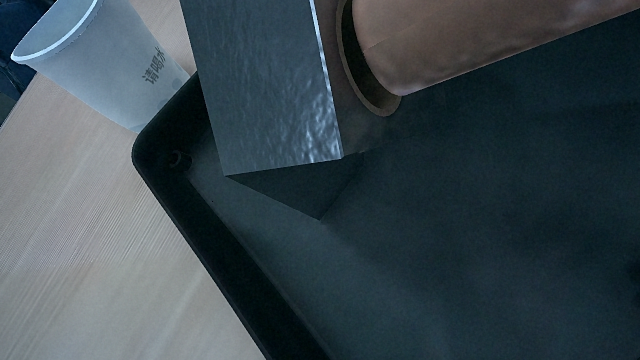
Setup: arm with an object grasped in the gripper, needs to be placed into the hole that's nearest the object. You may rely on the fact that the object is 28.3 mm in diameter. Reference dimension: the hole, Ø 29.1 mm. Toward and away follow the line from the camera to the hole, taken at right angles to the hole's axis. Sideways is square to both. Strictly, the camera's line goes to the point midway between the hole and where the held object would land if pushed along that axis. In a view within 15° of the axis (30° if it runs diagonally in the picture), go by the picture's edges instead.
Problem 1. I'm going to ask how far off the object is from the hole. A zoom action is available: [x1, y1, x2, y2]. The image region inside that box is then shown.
[280, 0, 460, 180]
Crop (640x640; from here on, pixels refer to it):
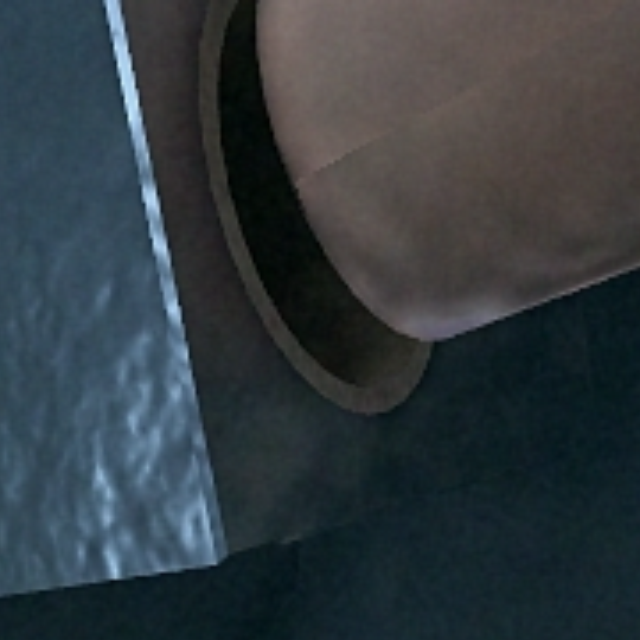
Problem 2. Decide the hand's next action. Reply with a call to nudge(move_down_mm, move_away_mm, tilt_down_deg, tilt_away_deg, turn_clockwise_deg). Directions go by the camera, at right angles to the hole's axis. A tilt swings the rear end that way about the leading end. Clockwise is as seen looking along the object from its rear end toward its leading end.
nudge(1.8, 0.9, 5, -2, 0)
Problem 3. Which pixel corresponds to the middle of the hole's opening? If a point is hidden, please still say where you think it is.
(338,189)
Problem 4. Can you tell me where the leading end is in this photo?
(369,148)
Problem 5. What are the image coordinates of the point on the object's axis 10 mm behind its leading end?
(506,75)
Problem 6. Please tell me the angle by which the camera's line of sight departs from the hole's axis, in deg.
64
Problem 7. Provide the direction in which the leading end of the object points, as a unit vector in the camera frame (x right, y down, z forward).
[-0.73, 0.15, 0.66]
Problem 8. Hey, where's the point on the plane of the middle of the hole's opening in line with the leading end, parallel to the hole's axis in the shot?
(325,166)
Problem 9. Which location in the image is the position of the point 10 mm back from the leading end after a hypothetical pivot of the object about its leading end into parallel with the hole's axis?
(509,88)
